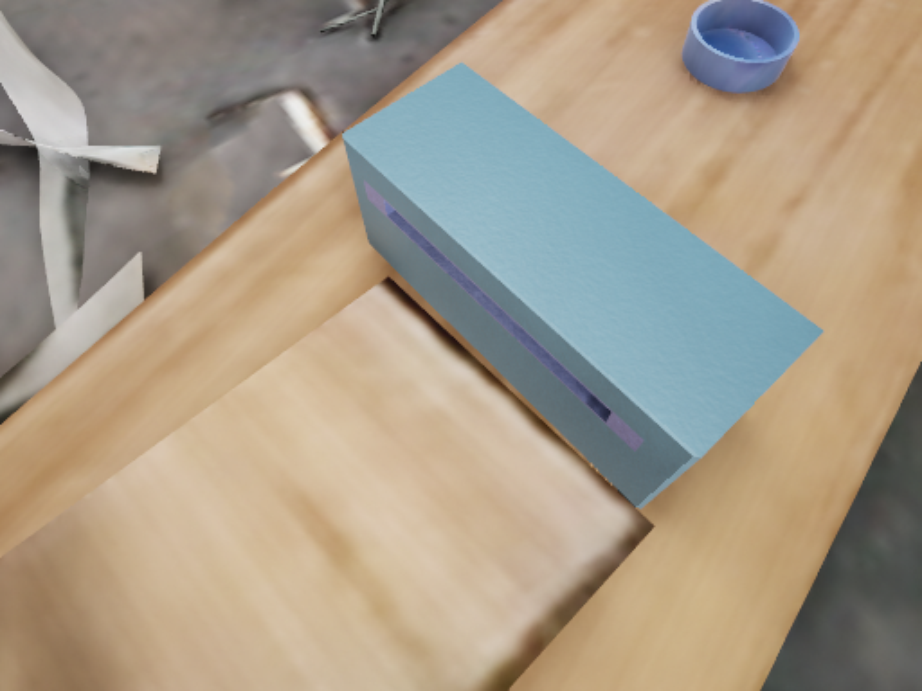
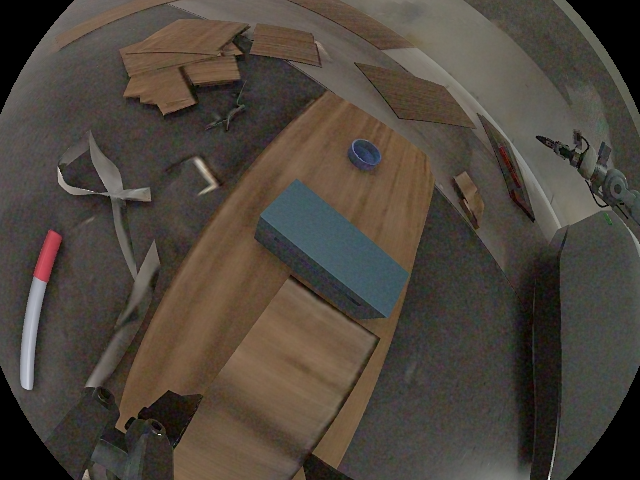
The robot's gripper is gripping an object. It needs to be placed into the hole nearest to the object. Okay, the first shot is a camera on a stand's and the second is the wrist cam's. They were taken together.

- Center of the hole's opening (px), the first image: [486, 302]
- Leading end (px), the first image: [505, 389]
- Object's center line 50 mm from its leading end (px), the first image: [252, 607]
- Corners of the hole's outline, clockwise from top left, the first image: [383, 199], [611, 412], [605, 422], [386, 215]
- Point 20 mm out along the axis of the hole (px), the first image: [407, 363]
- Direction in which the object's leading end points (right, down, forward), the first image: [0.74, -0.60, 0.32]
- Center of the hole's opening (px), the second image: [318, 273]
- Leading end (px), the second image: [337, 309]
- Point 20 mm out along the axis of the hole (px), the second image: [298, 301]
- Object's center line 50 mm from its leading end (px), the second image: [285, 388]
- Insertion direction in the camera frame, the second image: [0.53, -0.70, 0.47]
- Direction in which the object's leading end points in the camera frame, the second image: [0.52, -0.71, 0.48]
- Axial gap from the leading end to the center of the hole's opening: 13 mm
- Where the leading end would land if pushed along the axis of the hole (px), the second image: [348, 290]
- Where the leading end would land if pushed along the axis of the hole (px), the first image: [558, 344]
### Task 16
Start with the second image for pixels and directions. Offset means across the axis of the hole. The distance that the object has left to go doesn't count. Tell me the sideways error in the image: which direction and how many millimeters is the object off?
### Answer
Right, 20 mm
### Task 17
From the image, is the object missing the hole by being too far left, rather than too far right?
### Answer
No
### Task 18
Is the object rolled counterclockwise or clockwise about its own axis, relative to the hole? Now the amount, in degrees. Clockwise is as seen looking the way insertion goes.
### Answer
Counterclockwise, 2.7°
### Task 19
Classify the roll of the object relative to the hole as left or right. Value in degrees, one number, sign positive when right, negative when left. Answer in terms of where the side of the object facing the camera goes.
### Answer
-2.7
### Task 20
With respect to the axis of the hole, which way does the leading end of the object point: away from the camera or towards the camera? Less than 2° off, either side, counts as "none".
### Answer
none
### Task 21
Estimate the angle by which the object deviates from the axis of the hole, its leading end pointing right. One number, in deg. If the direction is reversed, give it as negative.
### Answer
-1.1
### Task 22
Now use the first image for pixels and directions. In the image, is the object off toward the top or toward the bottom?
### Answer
Bottom
